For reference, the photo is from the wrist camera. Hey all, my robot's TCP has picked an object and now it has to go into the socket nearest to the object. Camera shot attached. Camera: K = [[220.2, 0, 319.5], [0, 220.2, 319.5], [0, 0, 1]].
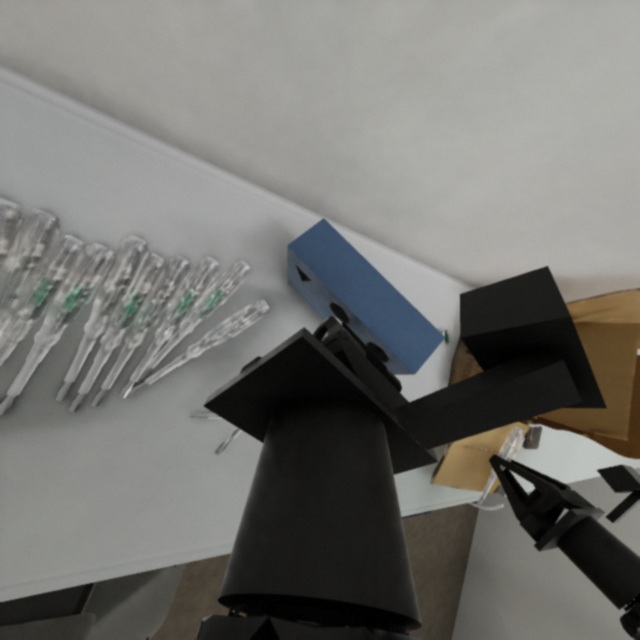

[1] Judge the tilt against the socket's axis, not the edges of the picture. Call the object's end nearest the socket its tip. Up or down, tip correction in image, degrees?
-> Down 4°
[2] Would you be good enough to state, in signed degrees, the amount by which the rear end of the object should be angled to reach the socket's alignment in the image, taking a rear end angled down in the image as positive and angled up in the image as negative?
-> -4°
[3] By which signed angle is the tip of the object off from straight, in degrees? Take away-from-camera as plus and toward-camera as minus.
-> -9°
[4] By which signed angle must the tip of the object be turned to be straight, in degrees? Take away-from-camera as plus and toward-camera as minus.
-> +9°
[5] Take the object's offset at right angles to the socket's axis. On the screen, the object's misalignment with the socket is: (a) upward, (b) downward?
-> (b) downward
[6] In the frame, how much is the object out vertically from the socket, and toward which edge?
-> 3.1 mm, toward the bottom edge
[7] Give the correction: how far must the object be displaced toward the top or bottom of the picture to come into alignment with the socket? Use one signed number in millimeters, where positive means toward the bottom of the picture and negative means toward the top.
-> -3.1 mm
